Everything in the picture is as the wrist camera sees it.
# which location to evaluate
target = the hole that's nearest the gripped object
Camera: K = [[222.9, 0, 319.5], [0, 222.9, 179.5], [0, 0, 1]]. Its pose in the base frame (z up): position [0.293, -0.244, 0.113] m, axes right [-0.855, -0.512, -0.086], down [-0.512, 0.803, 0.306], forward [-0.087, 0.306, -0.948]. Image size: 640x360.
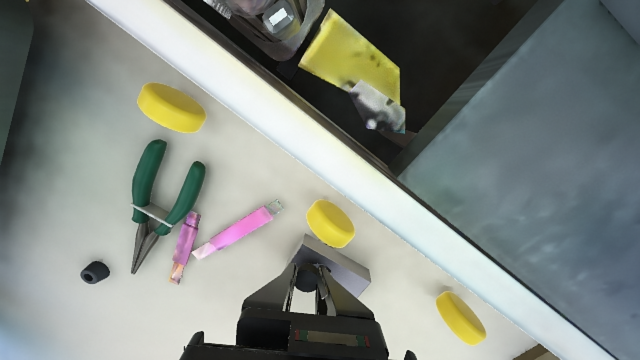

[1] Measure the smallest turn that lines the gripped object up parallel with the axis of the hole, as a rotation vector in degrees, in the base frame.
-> [0, -1, 0]
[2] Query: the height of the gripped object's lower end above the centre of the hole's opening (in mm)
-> 2.8 mm
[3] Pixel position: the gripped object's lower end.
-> [308, 271]
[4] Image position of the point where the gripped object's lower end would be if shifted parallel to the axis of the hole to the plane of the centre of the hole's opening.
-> [308, 269]
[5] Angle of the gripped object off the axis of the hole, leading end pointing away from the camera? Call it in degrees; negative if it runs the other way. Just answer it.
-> 0
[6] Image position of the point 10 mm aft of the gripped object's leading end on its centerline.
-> [306, 279]
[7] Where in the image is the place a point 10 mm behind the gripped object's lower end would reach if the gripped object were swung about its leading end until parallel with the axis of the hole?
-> [306, 279]
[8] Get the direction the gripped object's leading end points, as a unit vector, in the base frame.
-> [-0.01, 0.00, -1.00]
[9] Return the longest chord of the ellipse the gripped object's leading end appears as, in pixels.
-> 22 px
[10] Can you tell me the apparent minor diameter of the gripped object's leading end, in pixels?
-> 18 px
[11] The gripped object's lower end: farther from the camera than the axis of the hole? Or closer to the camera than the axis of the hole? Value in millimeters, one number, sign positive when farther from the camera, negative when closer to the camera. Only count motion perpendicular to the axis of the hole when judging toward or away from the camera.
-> -2.8
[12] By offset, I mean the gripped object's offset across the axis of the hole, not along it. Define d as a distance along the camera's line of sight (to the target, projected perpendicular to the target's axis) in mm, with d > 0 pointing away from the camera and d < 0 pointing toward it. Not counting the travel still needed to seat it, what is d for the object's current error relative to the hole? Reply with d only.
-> -2.8
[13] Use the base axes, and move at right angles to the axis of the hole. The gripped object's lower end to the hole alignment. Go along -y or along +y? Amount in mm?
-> -y, 1.1 mm
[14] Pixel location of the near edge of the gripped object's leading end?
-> [309, 262]
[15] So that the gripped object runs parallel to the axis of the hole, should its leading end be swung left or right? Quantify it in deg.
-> Left, 1°
